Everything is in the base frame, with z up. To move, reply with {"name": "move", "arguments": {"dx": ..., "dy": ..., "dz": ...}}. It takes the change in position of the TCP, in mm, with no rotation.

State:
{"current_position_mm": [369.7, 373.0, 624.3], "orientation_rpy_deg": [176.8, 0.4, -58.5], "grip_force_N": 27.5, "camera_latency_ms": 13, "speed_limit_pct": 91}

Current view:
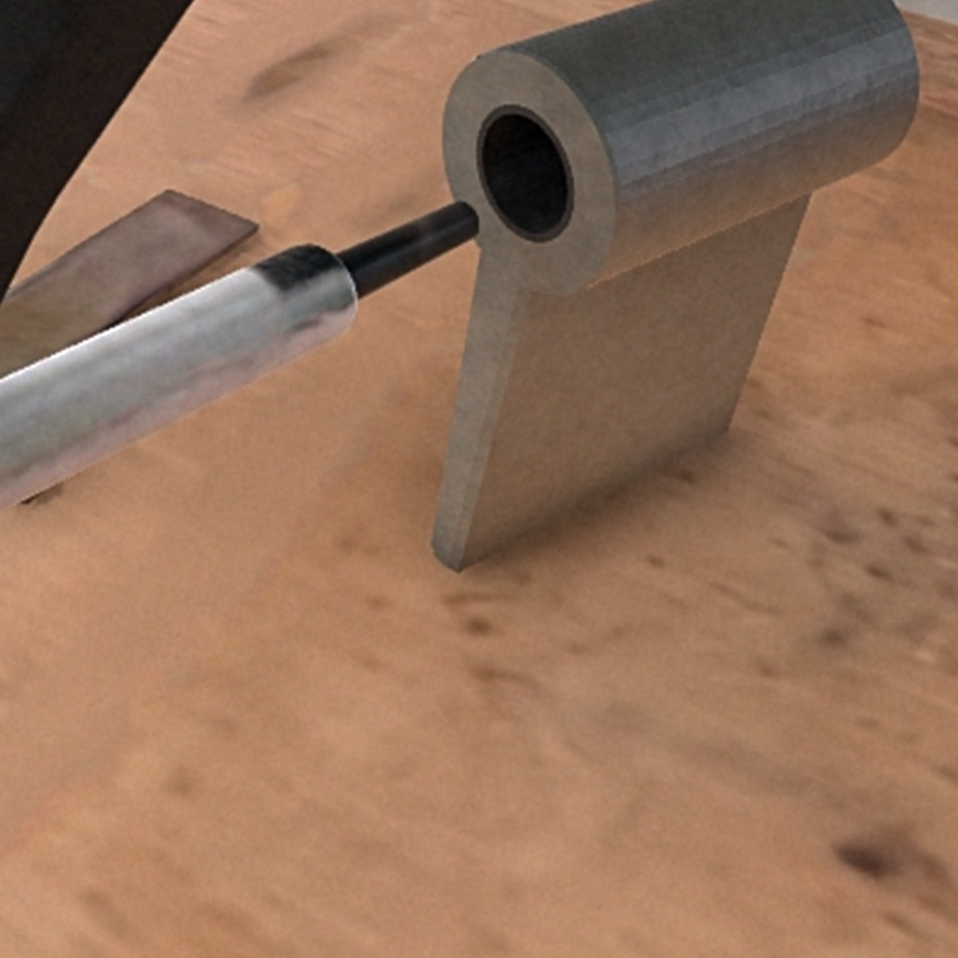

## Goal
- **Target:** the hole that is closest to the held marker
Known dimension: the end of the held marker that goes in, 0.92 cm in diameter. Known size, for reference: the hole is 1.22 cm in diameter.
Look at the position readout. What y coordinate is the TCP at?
373.0
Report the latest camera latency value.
13 ms
